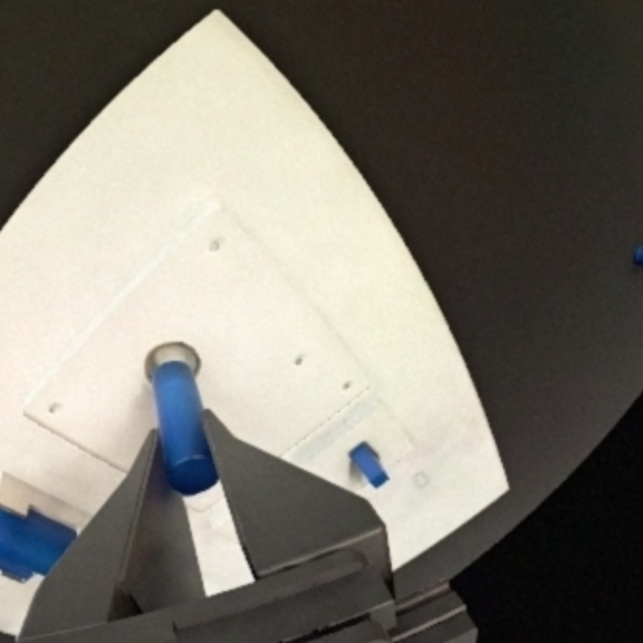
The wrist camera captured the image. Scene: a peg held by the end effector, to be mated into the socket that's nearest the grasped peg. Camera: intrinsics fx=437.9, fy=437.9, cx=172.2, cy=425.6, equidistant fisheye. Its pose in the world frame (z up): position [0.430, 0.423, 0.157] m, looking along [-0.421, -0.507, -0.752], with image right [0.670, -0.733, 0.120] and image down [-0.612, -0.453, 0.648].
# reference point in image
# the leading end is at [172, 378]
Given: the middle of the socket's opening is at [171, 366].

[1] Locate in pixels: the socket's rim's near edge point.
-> [167, 346]

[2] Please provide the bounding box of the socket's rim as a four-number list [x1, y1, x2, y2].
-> [147, 345, 195, 385]

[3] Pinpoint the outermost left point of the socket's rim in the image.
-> [148, 371]

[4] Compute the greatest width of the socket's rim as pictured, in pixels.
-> 48 px

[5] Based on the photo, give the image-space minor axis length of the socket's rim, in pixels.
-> 40 px

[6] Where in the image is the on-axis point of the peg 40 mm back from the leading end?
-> [189, 454]

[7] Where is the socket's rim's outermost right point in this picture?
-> [195, 361]

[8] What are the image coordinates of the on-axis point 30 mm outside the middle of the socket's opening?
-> [182, 415]

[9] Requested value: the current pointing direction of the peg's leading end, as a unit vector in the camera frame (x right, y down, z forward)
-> [-0.12, -0.64, 0.76]

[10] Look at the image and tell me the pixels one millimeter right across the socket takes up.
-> 2.6

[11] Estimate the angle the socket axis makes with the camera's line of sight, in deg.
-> 34°

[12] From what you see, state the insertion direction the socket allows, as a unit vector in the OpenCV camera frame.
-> [-0.12, -0.65, 0.75]

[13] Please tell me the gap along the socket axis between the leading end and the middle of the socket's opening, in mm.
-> 10.6 mm

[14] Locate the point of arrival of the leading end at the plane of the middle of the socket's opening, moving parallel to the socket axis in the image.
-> [169, 362]

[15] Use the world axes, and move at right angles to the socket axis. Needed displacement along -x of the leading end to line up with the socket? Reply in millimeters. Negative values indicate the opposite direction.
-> +0.7

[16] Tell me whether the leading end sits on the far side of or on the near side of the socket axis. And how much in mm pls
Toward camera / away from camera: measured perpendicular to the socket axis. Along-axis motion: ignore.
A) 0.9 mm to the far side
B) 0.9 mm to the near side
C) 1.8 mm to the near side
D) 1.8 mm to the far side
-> C

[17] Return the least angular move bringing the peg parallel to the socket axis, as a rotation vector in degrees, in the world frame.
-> [0, 0, 0]

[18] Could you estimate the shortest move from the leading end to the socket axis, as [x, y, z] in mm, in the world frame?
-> [-0.7, -1.7, 0.0]

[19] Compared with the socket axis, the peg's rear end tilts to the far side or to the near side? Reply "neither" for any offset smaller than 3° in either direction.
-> neither
